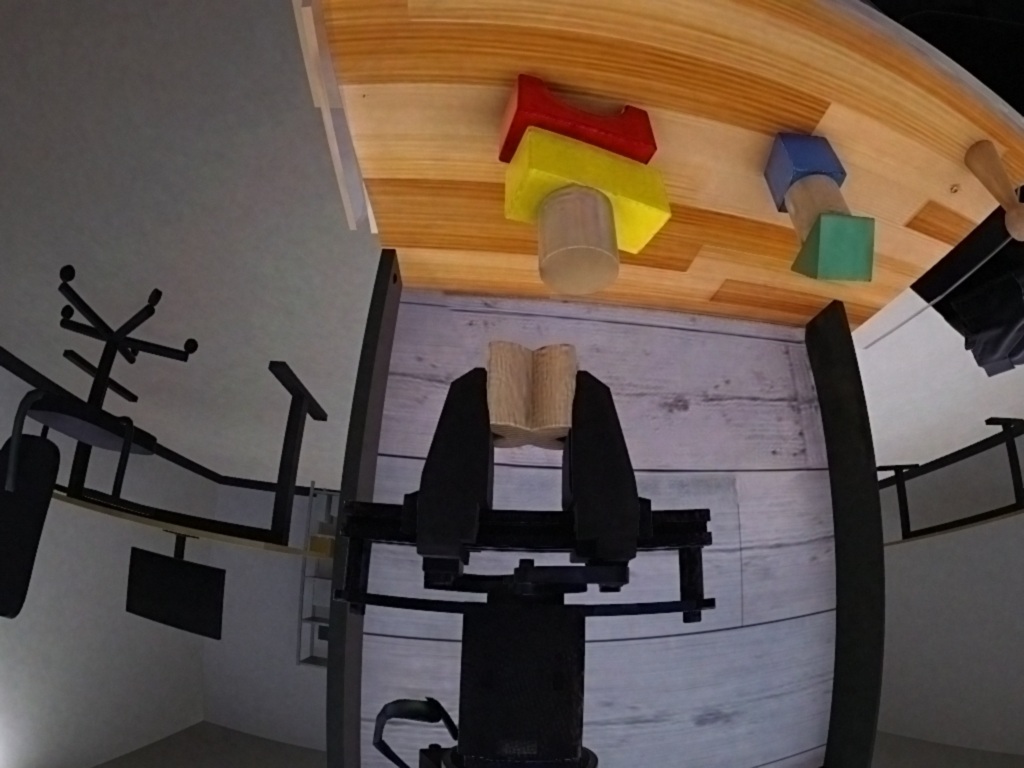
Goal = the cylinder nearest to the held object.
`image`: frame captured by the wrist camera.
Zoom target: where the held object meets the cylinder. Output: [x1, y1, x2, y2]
[340, 210, 660, 530]
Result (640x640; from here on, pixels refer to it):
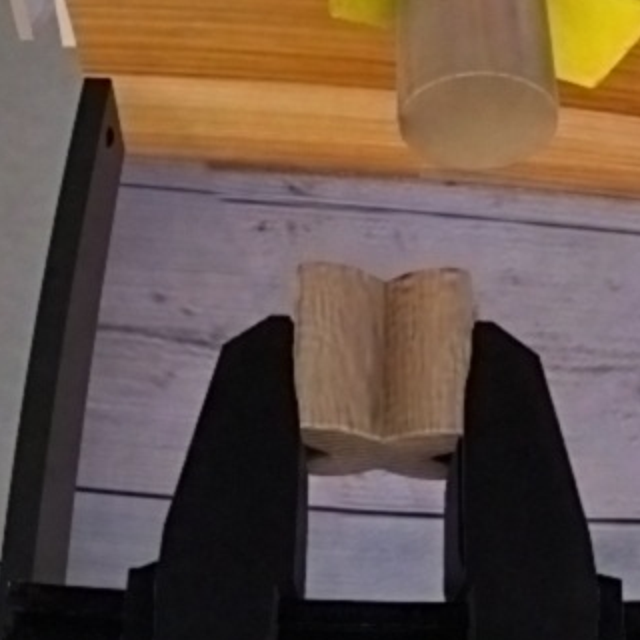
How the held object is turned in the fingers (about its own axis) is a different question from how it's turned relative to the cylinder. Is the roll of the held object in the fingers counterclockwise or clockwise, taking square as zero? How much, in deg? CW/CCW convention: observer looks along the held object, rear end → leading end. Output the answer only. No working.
0 deg
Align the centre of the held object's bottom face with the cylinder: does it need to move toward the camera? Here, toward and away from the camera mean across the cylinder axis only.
no
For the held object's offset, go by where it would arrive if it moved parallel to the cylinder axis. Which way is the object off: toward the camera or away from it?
Toward the camera, 4 mm.
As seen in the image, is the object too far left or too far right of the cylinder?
Too far left
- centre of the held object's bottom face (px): [382, 301]
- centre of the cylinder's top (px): [478, 125]
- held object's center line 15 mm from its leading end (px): [380, 393]
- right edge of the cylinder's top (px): [561, 125]
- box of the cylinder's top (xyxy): [396, 74, 561, 170]
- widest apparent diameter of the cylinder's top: 164 px
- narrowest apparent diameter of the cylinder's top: 96 px
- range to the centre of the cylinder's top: 16.7 cm
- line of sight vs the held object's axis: 65 deg
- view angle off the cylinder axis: 54 deg
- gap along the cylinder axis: 36 mm
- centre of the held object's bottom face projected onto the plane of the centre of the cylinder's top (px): [385, 114]
